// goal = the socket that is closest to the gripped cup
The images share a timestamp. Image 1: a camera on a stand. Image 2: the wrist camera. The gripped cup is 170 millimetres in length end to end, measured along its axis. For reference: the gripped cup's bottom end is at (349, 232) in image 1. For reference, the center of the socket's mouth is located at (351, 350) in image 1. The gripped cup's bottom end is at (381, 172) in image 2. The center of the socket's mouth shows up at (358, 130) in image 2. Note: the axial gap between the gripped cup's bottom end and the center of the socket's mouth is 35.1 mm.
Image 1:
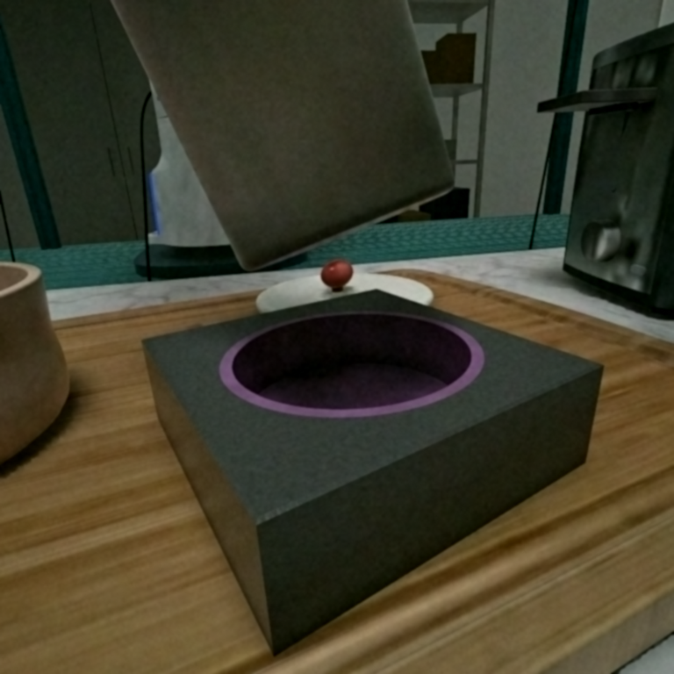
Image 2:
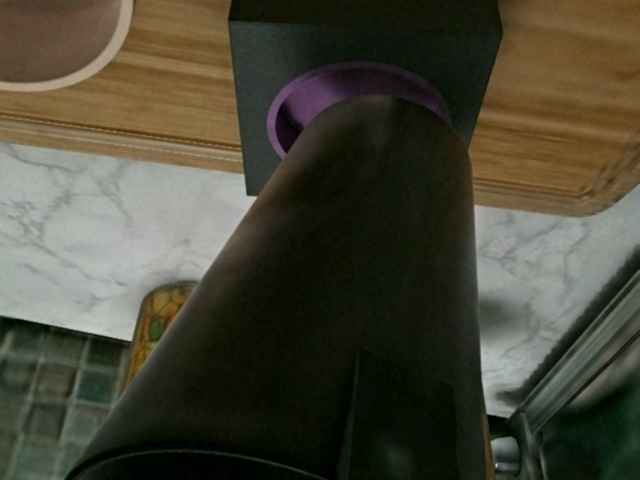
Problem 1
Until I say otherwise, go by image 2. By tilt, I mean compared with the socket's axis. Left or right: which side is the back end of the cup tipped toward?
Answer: Left
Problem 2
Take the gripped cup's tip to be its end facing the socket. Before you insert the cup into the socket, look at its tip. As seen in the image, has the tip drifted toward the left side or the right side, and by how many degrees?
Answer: The right side, 9 degrees
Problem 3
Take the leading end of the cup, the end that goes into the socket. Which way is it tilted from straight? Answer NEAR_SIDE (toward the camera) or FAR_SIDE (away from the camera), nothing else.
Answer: FAR_SIDE
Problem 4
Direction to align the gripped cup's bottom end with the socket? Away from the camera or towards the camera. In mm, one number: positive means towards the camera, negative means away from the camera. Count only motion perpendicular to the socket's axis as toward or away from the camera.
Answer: -11.6
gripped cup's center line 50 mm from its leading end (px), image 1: (290, 74)
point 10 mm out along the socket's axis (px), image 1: (350, 321)
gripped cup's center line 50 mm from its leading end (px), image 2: (360, 243)
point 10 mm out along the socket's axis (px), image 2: (358, 147)
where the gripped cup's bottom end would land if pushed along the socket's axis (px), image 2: (380, 111)
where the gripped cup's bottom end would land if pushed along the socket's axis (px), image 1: (352, 333)
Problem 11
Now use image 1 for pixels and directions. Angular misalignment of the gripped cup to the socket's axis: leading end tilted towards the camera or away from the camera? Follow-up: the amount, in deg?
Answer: towards, 9°
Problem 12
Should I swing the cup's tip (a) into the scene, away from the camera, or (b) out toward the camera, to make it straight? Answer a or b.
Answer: a
